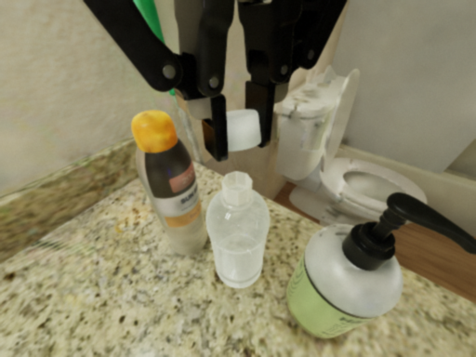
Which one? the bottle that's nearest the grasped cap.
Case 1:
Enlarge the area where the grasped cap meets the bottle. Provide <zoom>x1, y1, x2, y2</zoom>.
<zoom>150, 90, 280, 220</zoom>
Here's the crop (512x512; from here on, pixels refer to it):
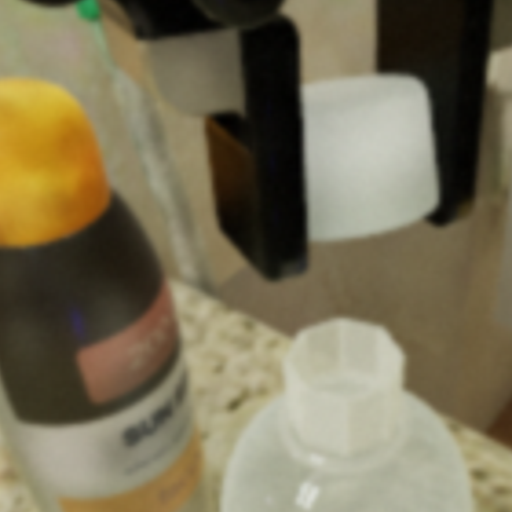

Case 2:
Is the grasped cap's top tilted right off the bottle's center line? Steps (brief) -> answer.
Leading end at (351, 210)
10 mm back along its center line: (342, 149)
If it were straight, that would be at (350, 156)
The difference has a component of 7.9 px left
At about 6.35 px/mm, that's 7.9 / 6.35 = 1.2 mm
Its top leans asin(1.2 / 10) = 7° that way, so its leading end points right
=> no

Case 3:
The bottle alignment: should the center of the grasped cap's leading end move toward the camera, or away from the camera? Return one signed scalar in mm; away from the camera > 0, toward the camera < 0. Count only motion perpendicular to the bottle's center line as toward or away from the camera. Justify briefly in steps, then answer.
Leading end at (351, 210), bottle at (342, 357)
Gap along the axis ≈ 33.7 mm
Pushed straight on, it lands at (353, 356)
Its miss has a component of 0.9 px away from the camera
Scale that way ≈ 3.57 px/mm
Offset = 0.9 / 3.57 = 0.3 mm
=> -0.3

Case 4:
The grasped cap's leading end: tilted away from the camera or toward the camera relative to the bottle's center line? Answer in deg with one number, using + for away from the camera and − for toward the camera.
-17

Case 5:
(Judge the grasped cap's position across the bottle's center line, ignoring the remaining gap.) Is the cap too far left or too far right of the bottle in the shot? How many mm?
Right, 2.0 mm

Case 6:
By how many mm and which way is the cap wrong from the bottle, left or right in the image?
2.0 mm right

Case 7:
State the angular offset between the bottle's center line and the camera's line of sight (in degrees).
46°

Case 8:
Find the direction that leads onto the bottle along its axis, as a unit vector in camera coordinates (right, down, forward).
[0.01, 0.72, 0.69]

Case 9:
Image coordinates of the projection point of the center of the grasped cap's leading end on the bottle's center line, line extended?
(339, 211)
